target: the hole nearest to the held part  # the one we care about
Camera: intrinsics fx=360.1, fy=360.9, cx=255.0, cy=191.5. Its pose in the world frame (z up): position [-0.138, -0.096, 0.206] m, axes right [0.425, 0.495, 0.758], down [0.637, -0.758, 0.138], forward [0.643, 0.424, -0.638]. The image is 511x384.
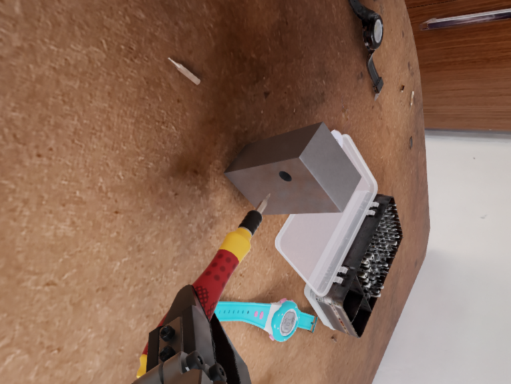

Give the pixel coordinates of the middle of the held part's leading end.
(269, 193)

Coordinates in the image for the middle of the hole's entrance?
(285, 176)

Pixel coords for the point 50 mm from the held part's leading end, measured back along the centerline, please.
(232, 251)

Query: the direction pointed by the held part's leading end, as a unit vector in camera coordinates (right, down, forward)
[0.44, -0.63, 0.64]

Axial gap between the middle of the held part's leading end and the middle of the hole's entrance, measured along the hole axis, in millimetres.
20.7 mm

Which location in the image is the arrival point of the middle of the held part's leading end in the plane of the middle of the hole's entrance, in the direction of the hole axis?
(285, 171)

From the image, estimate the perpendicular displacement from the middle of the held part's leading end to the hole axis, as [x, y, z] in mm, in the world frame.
[5.4, -0.3, -2.5]

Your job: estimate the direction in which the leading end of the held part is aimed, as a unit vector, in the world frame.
[0.20, 0.97, -0.16]

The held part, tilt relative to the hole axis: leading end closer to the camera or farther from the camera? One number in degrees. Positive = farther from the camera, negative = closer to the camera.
13

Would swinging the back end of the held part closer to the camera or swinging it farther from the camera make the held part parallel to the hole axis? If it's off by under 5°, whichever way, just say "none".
farther

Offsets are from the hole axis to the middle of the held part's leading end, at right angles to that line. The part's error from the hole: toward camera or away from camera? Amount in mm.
Toward camera, 5.7 mm.

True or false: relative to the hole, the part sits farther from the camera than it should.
False

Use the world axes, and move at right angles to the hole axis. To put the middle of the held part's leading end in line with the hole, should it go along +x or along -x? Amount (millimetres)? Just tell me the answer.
+x, 5.4 mm

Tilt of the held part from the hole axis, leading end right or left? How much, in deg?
left, 1°
